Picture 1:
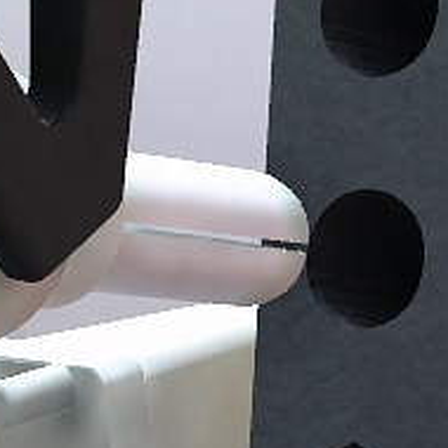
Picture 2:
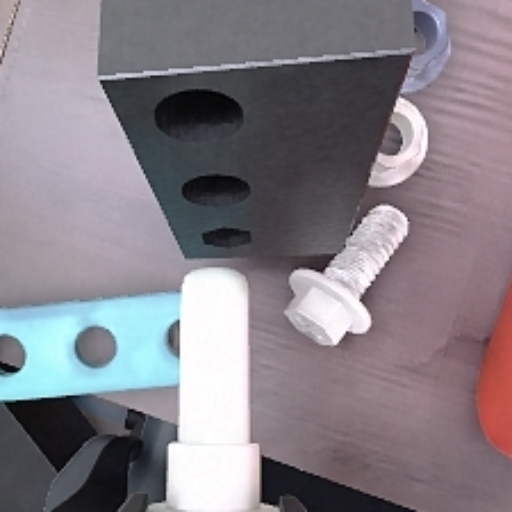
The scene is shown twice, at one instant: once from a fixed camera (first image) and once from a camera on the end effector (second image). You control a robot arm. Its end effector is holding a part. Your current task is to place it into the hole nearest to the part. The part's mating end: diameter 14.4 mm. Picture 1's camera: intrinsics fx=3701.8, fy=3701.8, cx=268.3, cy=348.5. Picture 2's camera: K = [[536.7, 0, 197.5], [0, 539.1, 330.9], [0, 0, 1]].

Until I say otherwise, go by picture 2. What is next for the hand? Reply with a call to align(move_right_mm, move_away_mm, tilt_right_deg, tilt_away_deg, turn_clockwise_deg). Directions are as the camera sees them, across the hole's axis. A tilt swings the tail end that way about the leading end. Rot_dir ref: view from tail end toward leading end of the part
align(0.1, 0.4, 0, -1, 0)
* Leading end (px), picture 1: (262, 240)
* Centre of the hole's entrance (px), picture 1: (364, 258)
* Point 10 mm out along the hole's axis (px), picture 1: (313, 251)
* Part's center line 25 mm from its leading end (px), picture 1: (118, 223)
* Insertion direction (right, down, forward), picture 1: [0.57, 0.06, 0.82]
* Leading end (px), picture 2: (215, 274)
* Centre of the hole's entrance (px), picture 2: (215, 191)
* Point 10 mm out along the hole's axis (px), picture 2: (215, 233)
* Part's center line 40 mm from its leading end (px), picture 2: (213, 465)
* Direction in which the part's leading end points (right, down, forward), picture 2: [0.01, -0.98, 0.19]
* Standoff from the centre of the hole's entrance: 19.6 mm
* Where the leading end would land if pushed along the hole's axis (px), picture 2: (215, 190)
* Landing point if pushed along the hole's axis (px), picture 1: (364, 255)
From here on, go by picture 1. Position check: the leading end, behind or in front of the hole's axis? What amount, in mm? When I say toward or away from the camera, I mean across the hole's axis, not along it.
Behind, 0.1 mm
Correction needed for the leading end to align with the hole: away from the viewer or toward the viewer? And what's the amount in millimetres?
Toward, 0.1 mm
